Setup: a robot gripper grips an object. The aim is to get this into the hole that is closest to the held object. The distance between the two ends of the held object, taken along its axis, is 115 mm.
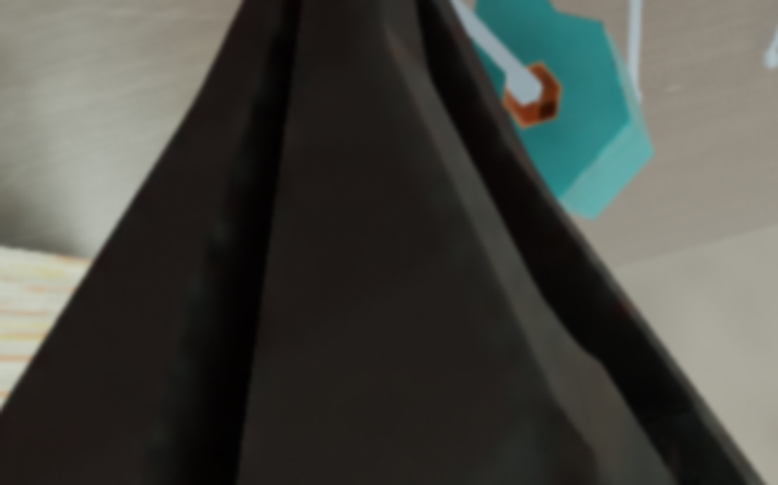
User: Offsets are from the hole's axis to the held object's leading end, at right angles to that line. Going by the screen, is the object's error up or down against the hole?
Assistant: The error is down on the screen.

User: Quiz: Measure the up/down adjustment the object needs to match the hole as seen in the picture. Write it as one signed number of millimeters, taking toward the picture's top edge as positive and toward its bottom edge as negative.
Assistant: +2 mm

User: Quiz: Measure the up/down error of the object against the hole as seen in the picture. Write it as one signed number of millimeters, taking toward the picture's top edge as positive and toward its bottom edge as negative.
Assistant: -2 mm

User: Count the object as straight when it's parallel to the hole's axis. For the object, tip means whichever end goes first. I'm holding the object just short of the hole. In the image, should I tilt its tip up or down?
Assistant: Up

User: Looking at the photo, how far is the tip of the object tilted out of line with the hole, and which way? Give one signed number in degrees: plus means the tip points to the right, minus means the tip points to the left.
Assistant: 12°

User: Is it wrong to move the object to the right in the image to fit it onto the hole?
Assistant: Yes

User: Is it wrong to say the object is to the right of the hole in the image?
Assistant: No
